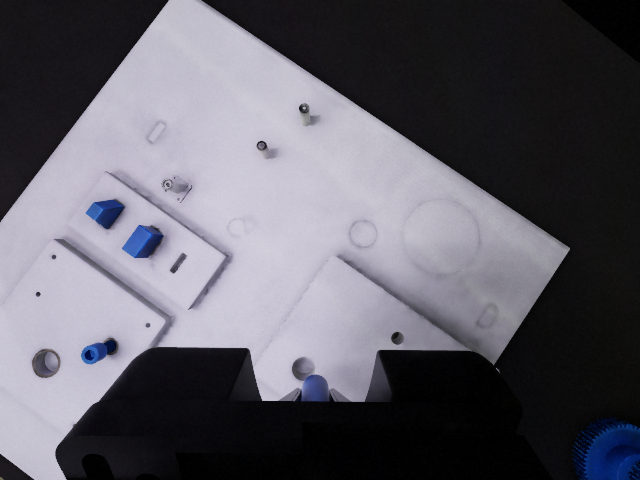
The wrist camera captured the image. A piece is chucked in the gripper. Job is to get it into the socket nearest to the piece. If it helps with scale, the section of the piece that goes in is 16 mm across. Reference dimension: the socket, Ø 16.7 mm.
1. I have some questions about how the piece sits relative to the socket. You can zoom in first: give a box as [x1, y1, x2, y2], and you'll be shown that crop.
[260, 320, 360, 420]
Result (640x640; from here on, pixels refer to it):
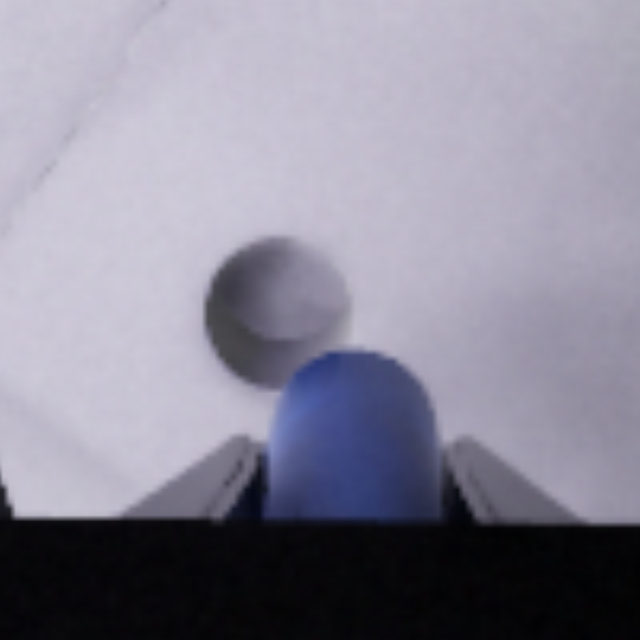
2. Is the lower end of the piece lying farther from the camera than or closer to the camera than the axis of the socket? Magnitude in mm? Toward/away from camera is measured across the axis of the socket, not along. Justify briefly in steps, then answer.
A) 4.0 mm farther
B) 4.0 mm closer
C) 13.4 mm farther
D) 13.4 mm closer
Leading end at (353, 436), socket at (279, 314)
Gap along the axis ≈ 36.2 mm
Pushed straight in, it lands at (360, 286)
Its miss has a component of 35.8 px closer to the camera
Scale that way ≈ 8.95 px/mm
Offset = 35.8 / 8.95 = 4.0 mm
Answer: B
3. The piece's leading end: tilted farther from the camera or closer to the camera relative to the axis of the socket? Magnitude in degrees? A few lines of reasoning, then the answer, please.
If it were straight, the piece would be seen about 25° from end-on
It's seen about 19° from end-on
Its rear end leans 25 - 19 = 6° closer to the camera, so its leading end points farther from the camera
Answer: farther, 6°
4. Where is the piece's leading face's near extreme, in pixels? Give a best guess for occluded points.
(362, 346)
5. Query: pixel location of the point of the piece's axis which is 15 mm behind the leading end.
(352, 501)
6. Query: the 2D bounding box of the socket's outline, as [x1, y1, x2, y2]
[206, 239, 352, 388]
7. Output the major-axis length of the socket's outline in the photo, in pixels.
151 px
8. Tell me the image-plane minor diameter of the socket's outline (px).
146 px
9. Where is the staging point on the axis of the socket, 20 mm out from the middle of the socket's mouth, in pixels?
(267, 392)
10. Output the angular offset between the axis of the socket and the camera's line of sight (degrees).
22°
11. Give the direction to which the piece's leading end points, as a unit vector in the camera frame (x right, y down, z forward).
[-0.01, 0.15, 0.99]
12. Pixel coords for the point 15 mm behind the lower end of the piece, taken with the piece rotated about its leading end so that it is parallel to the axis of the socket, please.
(350, 519)
